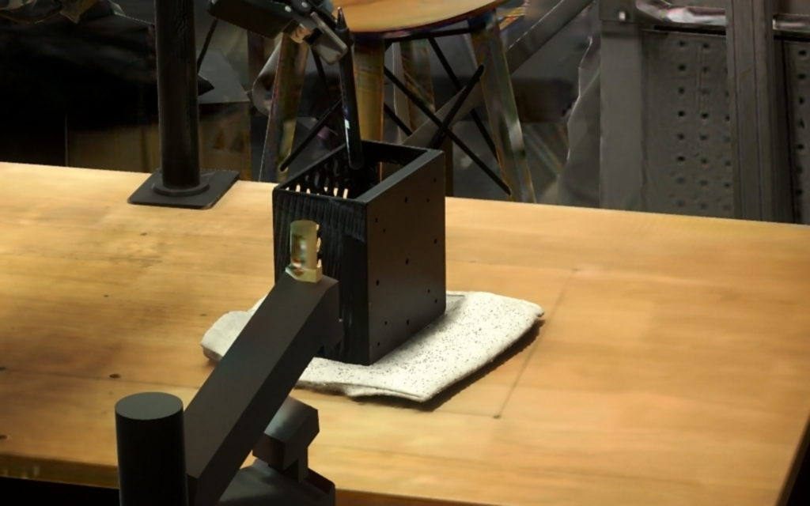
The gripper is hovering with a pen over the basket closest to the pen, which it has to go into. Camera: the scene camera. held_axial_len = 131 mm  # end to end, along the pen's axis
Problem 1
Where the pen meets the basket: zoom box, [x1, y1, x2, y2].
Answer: [240, 0, 540, 300]
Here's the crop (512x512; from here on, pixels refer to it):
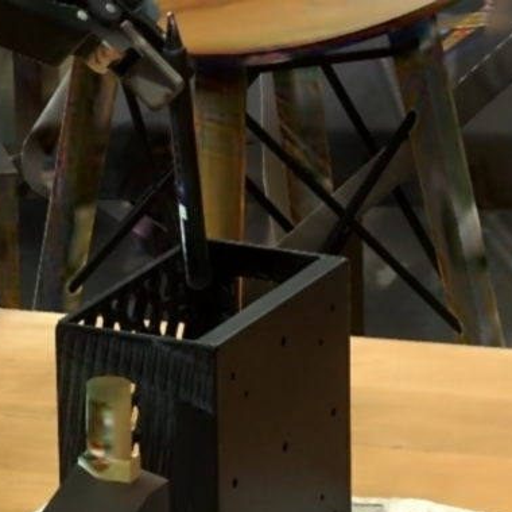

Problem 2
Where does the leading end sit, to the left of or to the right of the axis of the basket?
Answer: Right

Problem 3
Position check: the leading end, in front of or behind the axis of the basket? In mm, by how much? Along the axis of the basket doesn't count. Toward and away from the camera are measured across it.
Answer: Behind, 3 mm

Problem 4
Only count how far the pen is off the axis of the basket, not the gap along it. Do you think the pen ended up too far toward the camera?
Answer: No

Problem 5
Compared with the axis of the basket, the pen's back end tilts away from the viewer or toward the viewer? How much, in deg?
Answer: Toward, 8 deg

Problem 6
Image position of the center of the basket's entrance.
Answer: (196, 289)

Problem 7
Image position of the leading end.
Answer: (199, 284)

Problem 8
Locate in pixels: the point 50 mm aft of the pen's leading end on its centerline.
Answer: (188, 183)

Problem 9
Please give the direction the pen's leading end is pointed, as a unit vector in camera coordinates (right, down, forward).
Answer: [0.09, 0.87, 0.48]

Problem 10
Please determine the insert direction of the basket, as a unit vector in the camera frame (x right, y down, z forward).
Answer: [0.01, 0.94, 0.35]

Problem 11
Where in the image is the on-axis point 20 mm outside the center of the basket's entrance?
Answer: (195, 246)

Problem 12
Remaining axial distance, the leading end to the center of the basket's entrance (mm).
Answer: 1 mm

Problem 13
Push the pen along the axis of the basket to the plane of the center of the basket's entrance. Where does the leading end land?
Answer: (199, 286)

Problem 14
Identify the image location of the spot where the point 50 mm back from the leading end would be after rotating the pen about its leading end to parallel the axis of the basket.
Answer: (197, 176)
